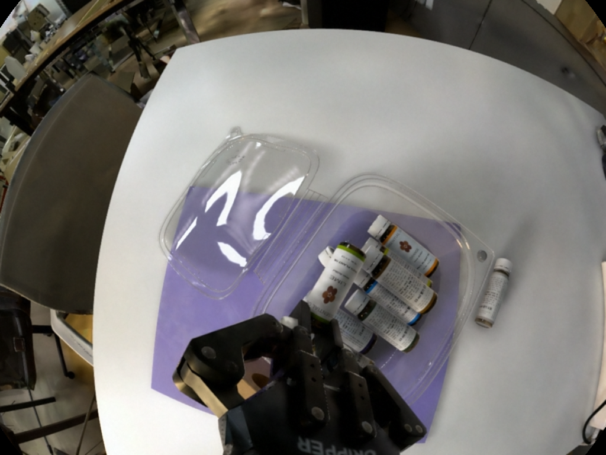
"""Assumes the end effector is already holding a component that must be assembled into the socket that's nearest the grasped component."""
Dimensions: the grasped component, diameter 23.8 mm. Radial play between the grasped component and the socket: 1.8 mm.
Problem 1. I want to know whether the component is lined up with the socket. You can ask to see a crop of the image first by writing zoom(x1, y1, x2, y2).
zoom(190, 190, 450, 450)
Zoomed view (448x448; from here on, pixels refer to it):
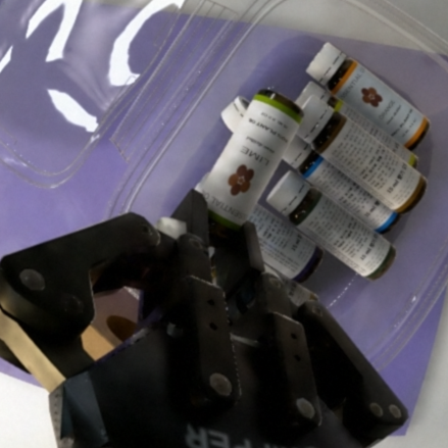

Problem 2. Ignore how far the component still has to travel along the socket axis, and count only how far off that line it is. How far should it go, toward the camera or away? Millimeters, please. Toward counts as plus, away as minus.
+3 mm

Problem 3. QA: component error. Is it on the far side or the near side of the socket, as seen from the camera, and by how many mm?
Far side, 3 mm

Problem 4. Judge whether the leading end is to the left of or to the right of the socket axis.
right

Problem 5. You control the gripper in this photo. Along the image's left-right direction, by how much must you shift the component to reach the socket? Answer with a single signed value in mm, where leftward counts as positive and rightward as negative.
+2 mm

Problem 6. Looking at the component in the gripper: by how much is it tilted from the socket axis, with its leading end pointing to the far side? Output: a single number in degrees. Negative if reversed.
1.3

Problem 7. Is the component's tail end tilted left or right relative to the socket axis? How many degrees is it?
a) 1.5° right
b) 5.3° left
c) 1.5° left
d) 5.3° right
c

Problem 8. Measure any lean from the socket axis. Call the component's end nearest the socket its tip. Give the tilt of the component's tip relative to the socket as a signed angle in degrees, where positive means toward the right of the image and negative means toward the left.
+1.5°
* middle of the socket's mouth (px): [133, 334]
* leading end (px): [202, 239]
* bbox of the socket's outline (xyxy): [106, 315, 159, 354]
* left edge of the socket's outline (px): [107, 317]
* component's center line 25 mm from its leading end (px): [232, 190]
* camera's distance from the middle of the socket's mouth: 20.2 cm
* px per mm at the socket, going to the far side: 0.9
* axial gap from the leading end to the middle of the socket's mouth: 54 mm
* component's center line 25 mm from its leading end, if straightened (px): [233, 190]
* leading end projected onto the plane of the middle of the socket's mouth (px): [137, 334]
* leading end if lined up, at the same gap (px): [199, 237]
